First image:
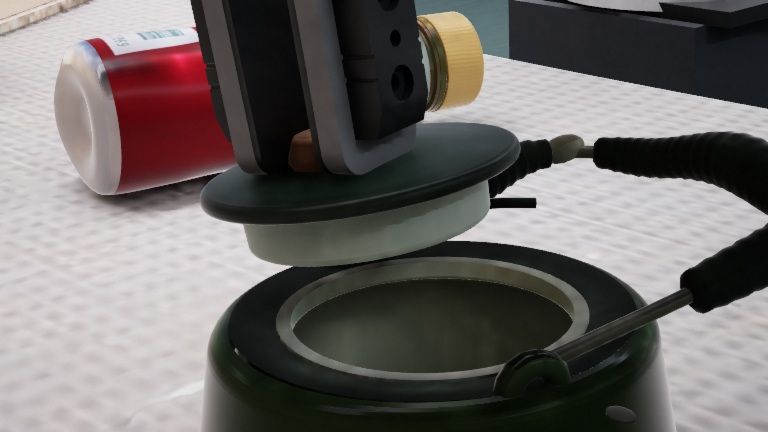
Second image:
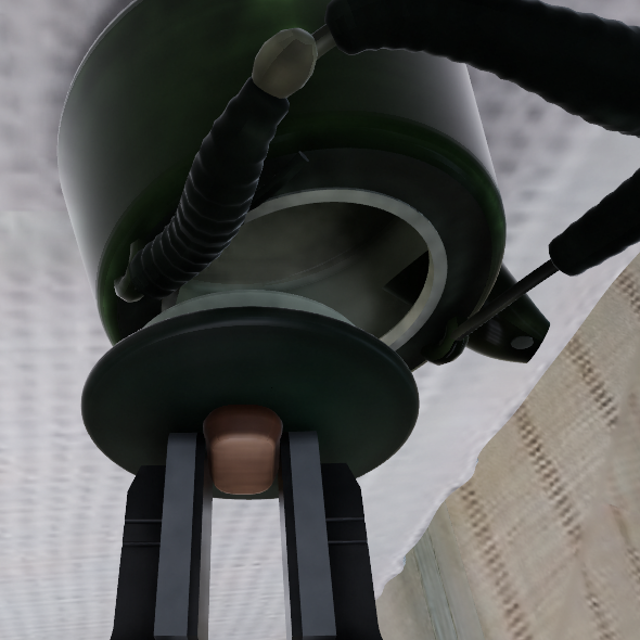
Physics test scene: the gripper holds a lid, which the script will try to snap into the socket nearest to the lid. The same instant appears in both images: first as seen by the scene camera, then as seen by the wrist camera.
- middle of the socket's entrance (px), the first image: (432, 310)
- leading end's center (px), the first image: (370, 228)
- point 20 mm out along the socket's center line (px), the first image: (428, 211)
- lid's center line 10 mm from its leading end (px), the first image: (361, 178)
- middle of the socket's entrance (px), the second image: (305, 305)
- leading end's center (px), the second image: (248, 368)
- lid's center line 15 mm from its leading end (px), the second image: (249, 434)
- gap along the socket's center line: 14.1 mm
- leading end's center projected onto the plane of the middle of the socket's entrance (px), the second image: (238, 314)
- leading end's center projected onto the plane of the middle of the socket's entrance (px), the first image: (373, 296)

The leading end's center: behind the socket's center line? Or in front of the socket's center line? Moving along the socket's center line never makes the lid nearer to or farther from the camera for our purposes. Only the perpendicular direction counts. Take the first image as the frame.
behind

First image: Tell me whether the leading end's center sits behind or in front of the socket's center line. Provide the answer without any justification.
behind

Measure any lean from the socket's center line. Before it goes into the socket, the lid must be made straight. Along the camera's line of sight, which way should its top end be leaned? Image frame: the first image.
Toward the camera

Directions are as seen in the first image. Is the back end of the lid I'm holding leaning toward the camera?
No.

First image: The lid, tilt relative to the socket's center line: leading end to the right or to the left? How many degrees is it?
7.3 degrees right

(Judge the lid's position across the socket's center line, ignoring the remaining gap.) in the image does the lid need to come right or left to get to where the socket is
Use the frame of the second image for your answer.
right
